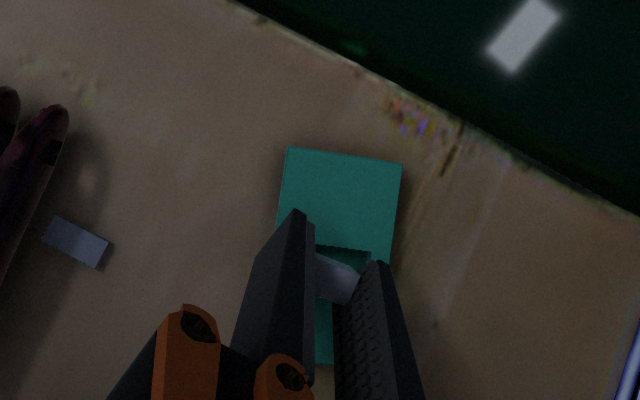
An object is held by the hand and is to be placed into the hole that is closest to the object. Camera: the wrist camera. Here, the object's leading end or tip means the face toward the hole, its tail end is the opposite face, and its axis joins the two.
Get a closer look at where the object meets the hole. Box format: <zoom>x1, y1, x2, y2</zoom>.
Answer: <zoom>180, 180, 400, 400</zoom>
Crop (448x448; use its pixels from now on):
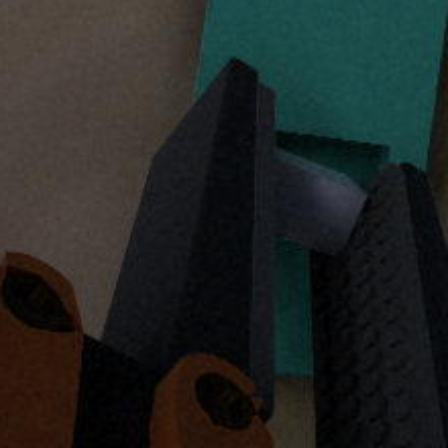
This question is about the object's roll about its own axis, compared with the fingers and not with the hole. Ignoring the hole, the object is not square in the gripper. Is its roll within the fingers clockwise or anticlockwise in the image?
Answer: Anticlockwise
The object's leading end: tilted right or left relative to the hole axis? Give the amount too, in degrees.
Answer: Left, 8 degrees
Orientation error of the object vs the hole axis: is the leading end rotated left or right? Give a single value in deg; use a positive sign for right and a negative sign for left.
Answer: -8
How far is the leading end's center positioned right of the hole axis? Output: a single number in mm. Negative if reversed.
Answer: -10
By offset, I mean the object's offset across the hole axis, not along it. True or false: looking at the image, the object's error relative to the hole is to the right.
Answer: False
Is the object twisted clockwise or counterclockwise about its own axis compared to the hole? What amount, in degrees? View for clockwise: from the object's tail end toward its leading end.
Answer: Clockwise, 15 degrees
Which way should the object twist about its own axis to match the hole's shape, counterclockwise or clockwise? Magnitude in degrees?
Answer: Counterclockwise, 15 degrees
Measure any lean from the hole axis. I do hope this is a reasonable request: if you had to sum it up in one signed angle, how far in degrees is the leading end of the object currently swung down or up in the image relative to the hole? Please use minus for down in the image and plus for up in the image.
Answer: +10°
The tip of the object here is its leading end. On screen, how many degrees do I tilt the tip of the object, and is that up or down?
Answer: 10°, down
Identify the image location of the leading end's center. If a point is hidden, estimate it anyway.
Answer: (272, 181)
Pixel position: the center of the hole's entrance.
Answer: (323, 170)
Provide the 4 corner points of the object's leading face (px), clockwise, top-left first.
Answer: (224, 126), (345, 174), (318, 235), (197, 189)
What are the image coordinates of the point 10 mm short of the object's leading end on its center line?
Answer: (288, 199)
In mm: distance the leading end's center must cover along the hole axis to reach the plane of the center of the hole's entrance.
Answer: Unclear from nearly end-on: roughly 14 to 36 mm. A look from the side would help.
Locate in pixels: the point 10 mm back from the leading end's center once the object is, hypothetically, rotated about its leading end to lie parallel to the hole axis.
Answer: (278, 188)
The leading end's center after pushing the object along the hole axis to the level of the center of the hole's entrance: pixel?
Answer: (260, 170)
